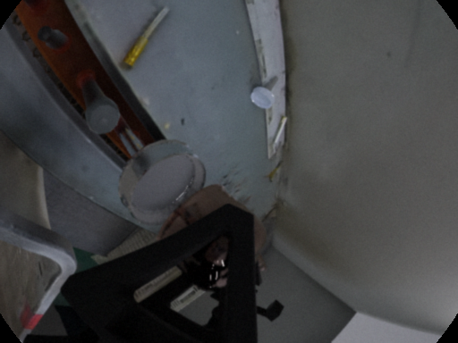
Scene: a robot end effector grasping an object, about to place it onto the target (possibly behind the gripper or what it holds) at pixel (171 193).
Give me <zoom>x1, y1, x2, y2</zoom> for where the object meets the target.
<zoom>90, 120, 250, 280</zoom>
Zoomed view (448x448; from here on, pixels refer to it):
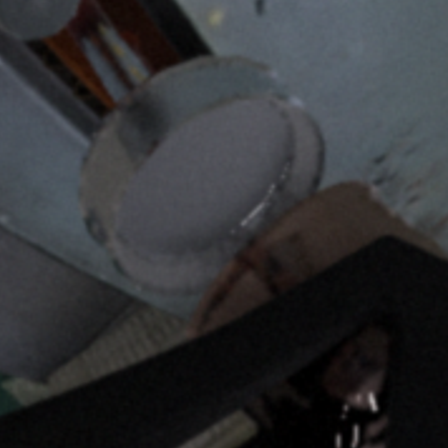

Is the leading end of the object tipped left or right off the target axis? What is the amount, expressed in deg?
Left, 2°

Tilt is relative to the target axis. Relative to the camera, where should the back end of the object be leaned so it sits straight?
Toward the camera

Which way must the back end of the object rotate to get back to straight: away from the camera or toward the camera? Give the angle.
Toward the camera, 7°

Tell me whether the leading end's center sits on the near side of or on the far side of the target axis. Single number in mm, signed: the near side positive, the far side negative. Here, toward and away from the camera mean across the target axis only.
-18

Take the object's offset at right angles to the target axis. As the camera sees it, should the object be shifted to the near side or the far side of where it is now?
the near side

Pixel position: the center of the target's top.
(228, 207)

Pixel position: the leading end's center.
(290, 281)

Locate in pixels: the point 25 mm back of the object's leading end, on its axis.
(372, 361)

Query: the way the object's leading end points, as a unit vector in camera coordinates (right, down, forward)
[-0.72, -0.58, 0.39]

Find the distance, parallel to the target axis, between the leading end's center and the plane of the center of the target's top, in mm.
13 mm

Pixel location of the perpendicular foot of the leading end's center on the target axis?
(262, 248)

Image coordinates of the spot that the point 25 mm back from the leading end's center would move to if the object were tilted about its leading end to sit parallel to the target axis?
(367, 362)

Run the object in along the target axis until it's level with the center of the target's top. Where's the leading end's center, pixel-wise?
(257, 244)

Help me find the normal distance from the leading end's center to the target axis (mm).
18 mm
